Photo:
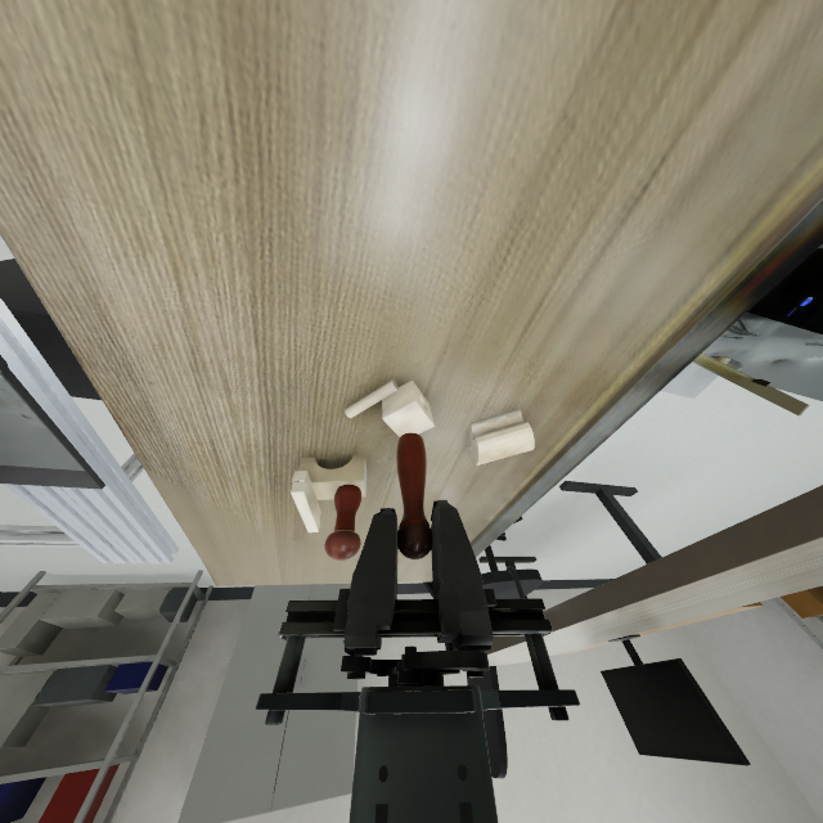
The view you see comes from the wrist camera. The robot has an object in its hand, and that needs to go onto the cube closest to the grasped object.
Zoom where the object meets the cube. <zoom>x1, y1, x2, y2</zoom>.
<zoom>300, 330, 510, 540</zoom>
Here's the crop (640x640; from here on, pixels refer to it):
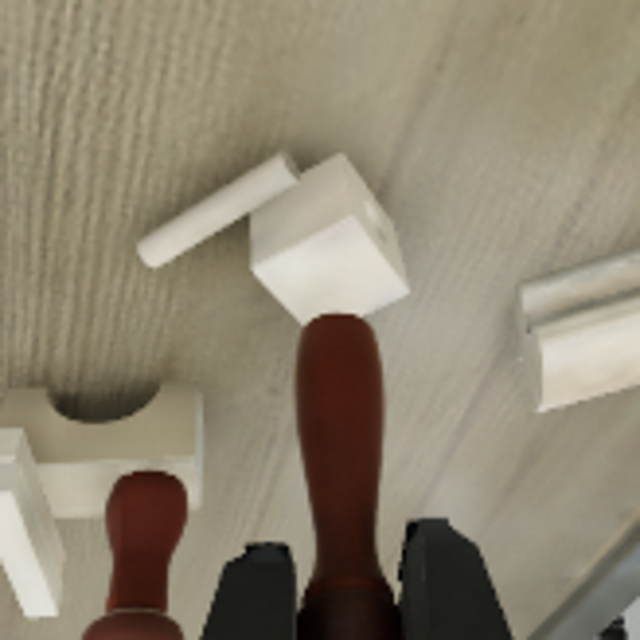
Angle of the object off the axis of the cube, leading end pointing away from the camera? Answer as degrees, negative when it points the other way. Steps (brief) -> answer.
Leading end at (337, 337)
50 mm back along its center line: (346, 555)
If it were straight, that would be at (363, 552)
The difference has a component of 1.9 px away from the camera
At about 2.9 px/mm, that's 1.9 / 2.9 = 0.7 mm
Its back end leans asin(0.7 / 50) = 1° that way, so its leading end points towards the camera
Answer: -1
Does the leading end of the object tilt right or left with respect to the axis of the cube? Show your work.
Leading end at (337, 337)
50 mm back along its center line: (346, 555)
If it were straight, that would be at (363, 552)
The difference has a component of 17.6 px left
At about 5.81 px/mm, that's 17.6 / 5.81 = 3.0 mm
Its back end leans asin(3.0 / 50) = 3° that way, so its leading end points right
Answer: Right
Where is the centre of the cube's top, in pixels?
(332, 283)
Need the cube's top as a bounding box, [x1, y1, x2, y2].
[249, 217, 411, 341]
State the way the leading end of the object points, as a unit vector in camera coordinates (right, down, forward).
[-0.03, -0.66, 0.75]
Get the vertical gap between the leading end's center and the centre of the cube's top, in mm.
20.6 mm
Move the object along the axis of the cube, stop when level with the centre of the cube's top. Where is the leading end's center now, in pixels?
(329, 274)
